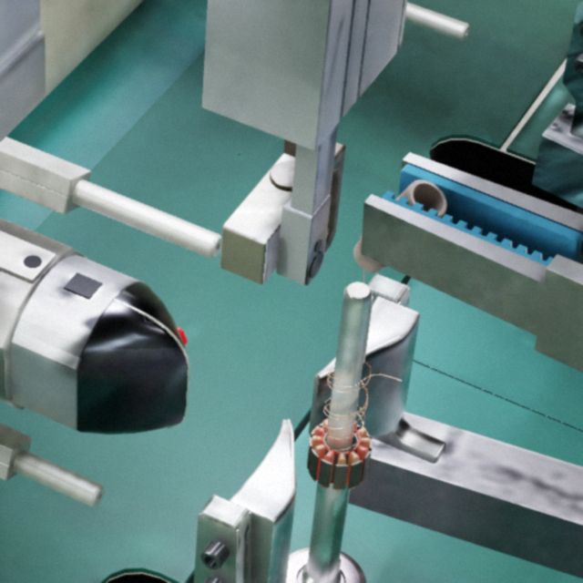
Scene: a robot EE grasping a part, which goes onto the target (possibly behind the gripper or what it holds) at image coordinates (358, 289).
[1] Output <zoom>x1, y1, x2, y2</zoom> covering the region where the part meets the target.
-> <zoom>330, 230, 430, 330</zoom>
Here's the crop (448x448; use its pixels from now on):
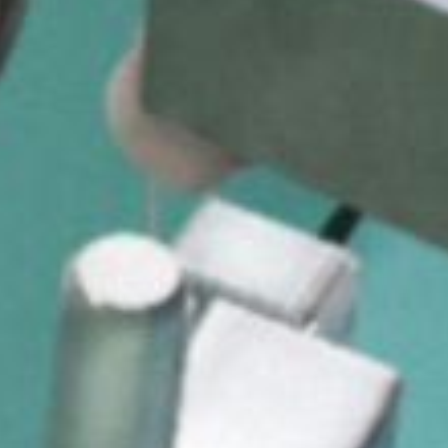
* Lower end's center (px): (176, 122)
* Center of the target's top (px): (128, 269)
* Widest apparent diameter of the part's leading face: 164 px
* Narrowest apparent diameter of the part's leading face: 122 px
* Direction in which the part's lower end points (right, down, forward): [-0.44, 0.45, 0.77]
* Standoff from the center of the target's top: 12.5 mm
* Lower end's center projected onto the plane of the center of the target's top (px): (155, 281)
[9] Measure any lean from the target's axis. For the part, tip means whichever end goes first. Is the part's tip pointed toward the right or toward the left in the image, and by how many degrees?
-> Toward the left, 24°
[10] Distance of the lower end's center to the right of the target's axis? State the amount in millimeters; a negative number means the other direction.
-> 1.6
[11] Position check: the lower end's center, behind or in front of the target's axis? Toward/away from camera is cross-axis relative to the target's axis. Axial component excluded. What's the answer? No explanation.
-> In front
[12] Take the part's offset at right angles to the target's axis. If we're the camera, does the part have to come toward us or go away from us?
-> away from us
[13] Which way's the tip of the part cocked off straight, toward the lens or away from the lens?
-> Away
